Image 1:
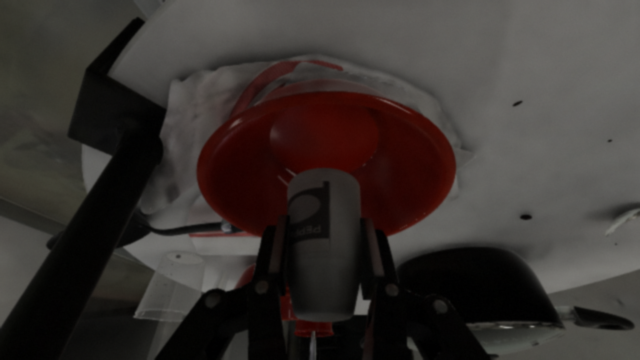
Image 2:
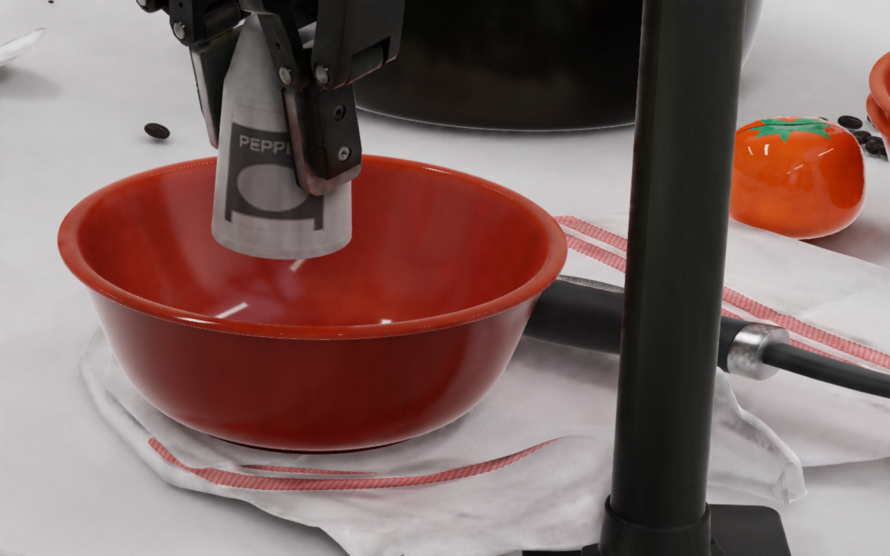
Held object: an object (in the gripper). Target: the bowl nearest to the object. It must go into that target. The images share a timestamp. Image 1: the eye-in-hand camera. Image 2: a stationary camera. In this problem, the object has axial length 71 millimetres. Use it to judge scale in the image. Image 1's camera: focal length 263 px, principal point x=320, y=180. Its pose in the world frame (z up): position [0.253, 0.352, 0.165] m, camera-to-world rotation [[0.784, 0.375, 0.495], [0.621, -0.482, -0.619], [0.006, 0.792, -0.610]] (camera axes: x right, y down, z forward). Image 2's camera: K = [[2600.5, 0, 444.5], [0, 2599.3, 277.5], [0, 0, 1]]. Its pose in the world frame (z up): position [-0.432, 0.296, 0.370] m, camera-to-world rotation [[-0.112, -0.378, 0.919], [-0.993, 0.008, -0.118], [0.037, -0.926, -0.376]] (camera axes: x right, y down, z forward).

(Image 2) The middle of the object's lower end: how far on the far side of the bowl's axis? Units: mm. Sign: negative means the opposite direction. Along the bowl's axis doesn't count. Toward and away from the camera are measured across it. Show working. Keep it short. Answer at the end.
Image 2: leading end at x=281, y=233, bowl at x=314, y=233
Image 1: leading end at x=323, y=190, bowl at x=325, y=198
Let g be the gap along the axis, d the offset away from image 2's camera, and s the offset to the right in image 2
s ≈ -10.3 mm
In image 2 it looks -0.5 mm out along the axis: 0.93 g + 0.36 d = -0.5
In image 1 it looks -1.1 mm across the axis (right is positive): 0.72 d - 0.69 s = -1.1
Solving: g = 3.9 mm, d = -11.4 mm
Final answer: -11.4
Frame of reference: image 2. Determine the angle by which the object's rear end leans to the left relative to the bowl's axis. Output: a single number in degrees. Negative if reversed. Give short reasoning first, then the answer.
Leading end at x=281, y=233
30 mm back along its center line: x=284, y=144
If it were straight, that would be at x=282, y=144
The difference has a component of 1.9 px to the right
At about 3.2 px/mm, that's 1.9 / 3.2 = 0.6 mm
Its rear end leans asin(0.6 / 30) = 1° that way, so its leading end points to the left
Final answer: -1
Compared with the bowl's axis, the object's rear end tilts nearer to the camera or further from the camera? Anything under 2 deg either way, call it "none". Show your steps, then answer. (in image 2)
If it were straight, the object would be seen about 69° from end-on
It's seen about 69° from end-on
Its rear end leans 69 - 69 = 0°
Final answer: none
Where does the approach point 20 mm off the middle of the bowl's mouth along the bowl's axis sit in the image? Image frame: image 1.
x=326, y=225
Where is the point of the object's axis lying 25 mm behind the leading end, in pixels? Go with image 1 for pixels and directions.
x=323, y=226
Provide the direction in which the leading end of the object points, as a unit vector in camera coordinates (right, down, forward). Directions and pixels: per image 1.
[0.01, -0.80, 0.60]
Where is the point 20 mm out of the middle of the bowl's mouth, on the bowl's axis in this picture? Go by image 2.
x=315, y=174
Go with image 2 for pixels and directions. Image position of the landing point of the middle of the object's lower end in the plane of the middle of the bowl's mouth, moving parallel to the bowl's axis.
x=281, y=245
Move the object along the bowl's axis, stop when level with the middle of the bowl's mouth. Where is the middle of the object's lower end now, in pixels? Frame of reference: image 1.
x=323, y=185
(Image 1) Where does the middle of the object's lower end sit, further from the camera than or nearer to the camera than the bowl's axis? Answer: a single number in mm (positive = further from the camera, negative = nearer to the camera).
-15.4
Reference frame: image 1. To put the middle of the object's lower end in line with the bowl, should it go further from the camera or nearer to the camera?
further
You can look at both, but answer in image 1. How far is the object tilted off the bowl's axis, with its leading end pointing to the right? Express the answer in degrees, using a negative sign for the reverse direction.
1
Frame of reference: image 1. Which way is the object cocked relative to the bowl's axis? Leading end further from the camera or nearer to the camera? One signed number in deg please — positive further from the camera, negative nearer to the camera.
-1
